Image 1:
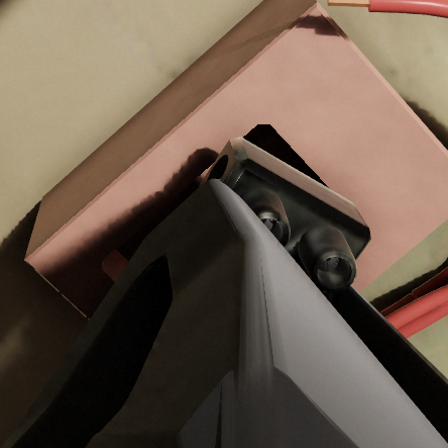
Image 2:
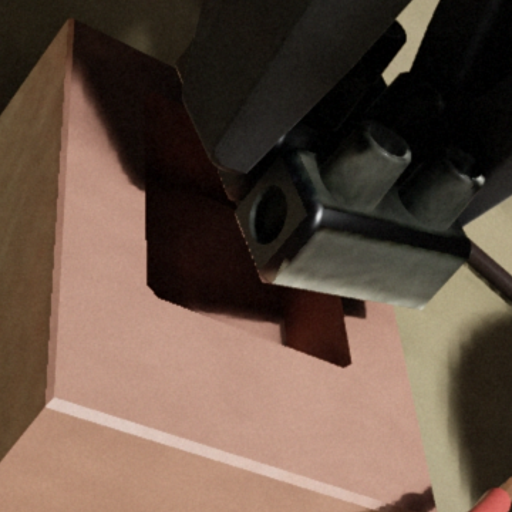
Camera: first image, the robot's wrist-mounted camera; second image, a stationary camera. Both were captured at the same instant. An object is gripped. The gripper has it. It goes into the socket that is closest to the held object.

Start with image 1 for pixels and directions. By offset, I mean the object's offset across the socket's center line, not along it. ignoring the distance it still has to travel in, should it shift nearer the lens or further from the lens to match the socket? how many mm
further from the lens, 1.8 mm
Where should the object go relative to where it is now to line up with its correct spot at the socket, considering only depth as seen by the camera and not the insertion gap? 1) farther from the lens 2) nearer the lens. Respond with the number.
1
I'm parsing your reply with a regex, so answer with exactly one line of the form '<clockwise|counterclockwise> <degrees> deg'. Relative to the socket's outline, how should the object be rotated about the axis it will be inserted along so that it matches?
clockwise 16 deg
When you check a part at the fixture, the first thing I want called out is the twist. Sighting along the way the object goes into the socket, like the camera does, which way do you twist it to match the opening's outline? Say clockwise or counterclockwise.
clockwise
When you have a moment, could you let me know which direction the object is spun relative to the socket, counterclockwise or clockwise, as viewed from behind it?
Counterclockwise
